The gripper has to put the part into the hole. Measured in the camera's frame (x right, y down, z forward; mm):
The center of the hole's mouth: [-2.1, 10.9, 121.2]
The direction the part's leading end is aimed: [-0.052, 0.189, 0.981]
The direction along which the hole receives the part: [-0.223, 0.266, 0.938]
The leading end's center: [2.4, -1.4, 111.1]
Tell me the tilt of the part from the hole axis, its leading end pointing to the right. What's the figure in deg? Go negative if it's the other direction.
+9.8

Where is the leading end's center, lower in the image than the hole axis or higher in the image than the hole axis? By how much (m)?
higher, 0.0091 m

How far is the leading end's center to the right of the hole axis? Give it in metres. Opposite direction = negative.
+0.0015

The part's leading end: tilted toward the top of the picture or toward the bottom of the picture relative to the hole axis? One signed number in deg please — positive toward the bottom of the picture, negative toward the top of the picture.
-4.9
